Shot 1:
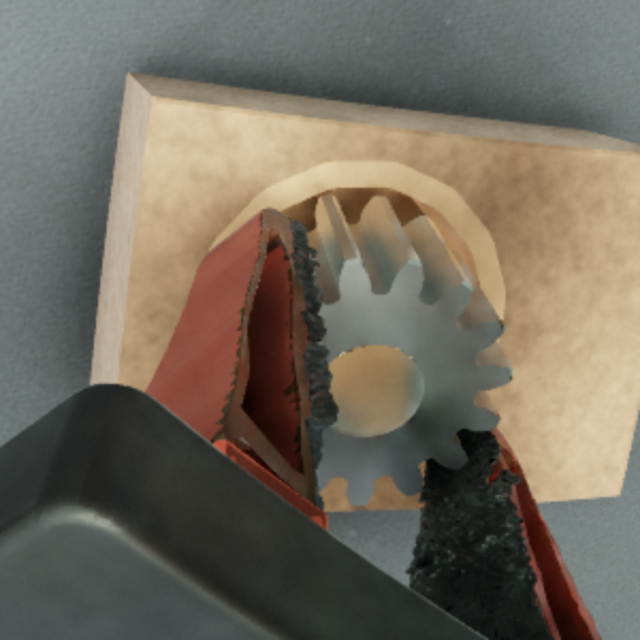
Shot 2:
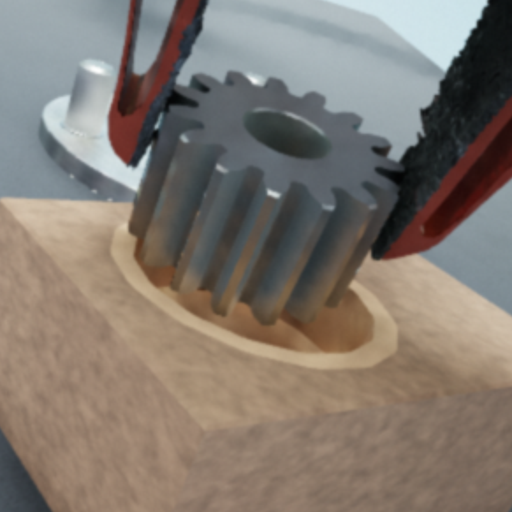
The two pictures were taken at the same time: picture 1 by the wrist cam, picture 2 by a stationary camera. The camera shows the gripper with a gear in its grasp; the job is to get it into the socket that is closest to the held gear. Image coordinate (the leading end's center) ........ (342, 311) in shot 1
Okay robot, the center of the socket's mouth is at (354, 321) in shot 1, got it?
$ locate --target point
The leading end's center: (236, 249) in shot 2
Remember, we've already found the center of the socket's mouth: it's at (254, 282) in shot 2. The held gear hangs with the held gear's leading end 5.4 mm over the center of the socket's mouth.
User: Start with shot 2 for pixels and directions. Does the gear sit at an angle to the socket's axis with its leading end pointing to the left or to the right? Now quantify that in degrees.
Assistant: 2° left
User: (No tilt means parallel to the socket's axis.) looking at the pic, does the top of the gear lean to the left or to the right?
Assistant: right
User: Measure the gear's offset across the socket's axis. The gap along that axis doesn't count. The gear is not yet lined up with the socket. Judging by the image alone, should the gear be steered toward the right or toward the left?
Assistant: Toward the right
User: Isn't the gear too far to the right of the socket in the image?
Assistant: No
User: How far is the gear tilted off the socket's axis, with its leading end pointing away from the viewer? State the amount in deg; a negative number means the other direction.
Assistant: 12
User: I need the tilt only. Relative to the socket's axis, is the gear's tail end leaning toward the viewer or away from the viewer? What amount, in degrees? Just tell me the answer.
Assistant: 12° toward
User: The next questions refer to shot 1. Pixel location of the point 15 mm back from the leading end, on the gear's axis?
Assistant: (358, 356)
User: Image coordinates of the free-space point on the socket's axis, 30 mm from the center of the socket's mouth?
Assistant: (419, 385)
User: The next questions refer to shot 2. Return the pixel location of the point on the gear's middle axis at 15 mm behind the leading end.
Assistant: (265, 183)
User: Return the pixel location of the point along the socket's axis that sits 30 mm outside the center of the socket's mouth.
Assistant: (313, 134)
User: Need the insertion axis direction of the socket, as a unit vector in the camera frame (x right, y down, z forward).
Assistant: [-0.27, 0.85, 0.45]
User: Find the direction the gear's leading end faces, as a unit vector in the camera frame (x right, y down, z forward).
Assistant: [-0.24, 0.74, 0.63]
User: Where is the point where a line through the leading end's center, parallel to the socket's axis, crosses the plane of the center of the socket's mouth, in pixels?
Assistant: (227, 273)
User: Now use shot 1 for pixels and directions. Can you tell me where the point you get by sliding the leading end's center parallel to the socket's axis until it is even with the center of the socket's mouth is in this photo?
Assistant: (333, 302)
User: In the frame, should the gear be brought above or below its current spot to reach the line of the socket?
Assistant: Below
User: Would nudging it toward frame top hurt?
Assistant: Yes
